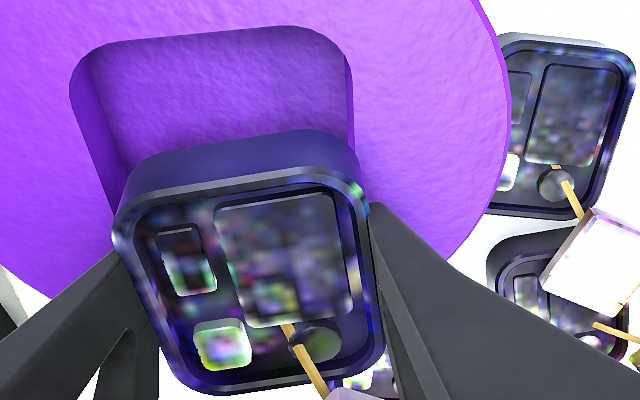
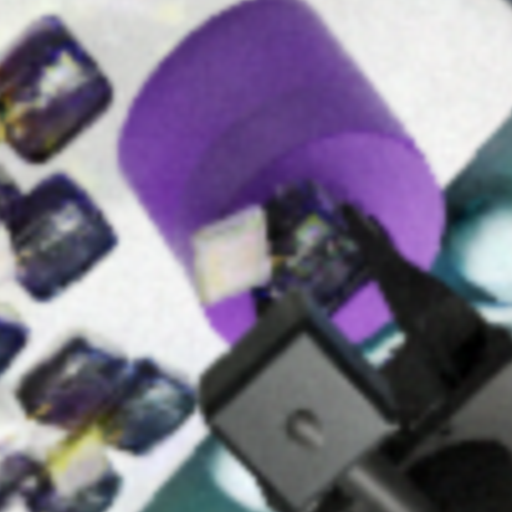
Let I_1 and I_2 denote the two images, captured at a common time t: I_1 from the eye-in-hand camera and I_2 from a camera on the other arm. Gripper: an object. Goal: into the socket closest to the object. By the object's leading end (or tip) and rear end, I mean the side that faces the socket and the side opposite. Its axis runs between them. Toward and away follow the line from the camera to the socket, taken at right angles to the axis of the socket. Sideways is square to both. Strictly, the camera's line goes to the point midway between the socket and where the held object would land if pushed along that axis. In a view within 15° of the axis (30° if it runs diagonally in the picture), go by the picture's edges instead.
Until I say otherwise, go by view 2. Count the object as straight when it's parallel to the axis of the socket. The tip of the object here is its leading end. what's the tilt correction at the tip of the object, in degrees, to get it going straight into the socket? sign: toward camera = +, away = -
-5°
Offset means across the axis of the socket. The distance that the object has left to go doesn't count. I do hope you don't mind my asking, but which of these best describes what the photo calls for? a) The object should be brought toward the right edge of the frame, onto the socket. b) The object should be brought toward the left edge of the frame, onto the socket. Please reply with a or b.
a
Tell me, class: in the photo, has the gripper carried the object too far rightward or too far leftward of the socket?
It has carried it too far leftward.
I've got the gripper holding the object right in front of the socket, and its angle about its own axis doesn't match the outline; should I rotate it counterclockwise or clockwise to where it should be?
Rotate it 4° clockwise.
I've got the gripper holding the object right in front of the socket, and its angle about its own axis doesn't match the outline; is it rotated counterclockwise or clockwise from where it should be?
It's rotated 4° counterclockwise from where it should be.
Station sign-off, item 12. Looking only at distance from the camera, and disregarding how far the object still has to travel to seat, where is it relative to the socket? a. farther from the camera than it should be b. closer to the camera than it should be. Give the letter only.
b
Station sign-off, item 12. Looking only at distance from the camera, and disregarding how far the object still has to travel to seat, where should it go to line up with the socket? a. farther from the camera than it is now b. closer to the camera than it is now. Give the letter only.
a
